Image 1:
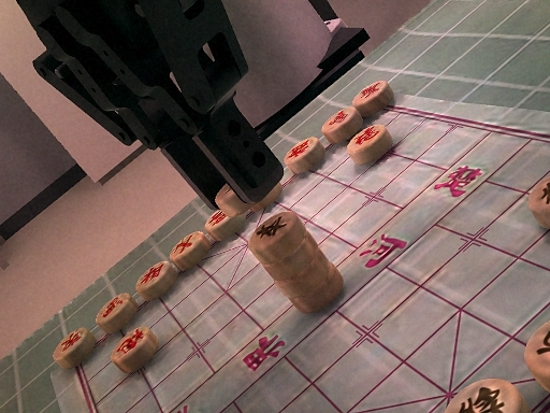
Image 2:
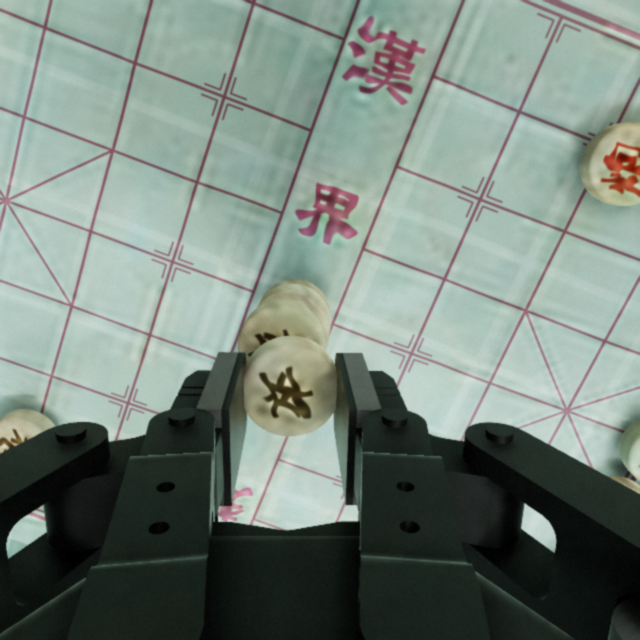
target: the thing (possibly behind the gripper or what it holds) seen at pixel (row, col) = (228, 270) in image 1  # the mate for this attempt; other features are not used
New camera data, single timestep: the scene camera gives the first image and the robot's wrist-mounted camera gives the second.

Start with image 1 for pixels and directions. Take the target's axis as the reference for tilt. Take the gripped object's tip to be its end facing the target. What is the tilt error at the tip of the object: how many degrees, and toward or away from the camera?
5° toward the camera
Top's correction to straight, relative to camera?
5° toward the camera.
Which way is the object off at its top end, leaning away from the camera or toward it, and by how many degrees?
Away from the camera, 5°
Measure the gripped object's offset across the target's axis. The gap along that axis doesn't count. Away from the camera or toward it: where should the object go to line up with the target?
Toward it
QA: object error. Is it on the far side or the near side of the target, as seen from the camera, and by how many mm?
Far side, 6 mm
